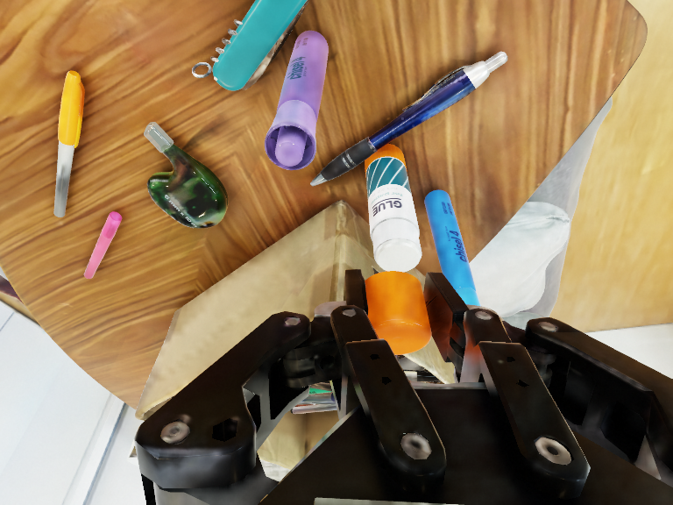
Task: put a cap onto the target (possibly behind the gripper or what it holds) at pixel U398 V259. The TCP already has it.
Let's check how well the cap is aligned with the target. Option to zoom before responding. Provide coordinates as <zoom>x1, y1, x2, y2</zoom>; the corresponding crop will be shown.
<zoom>250, 140, 480, 370</zoom>
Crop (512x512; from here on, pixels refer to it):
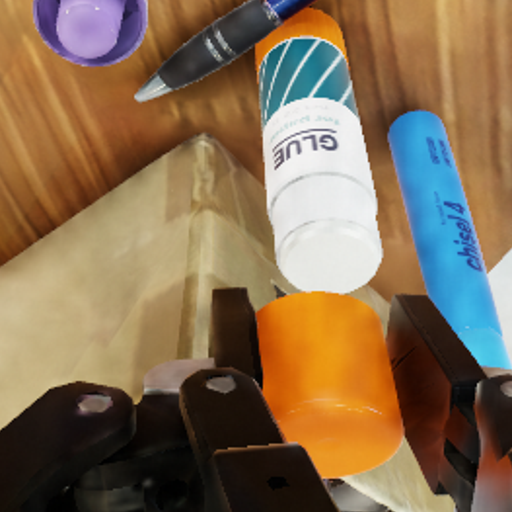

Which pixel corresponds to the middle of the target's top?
[330, 265]

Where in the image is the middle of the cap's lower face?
[312, 333]

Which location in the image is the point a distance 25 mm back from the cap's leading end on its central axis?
[325, 444]

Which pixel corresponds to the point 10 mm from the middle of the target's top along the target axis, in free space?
[335, 297]

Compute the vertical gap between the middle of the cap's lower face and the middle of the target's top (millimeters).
28.6 mm

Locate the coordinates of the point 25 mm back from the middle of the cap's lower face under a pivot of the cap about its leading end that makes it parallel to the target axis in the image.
[323, 440]

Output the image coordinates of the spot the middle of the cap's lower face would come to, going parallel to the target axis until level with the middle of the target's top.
[303, 236]

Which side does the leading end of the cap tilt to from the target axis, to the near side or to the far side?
Near side

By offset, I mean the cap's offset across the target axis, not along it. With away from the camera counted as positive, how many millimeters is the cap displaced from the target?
-10.4 mm

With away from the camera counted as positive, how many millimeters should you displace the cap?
10.4 mm

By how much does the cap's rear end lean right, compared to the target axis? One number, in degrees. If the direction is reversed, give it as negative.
1
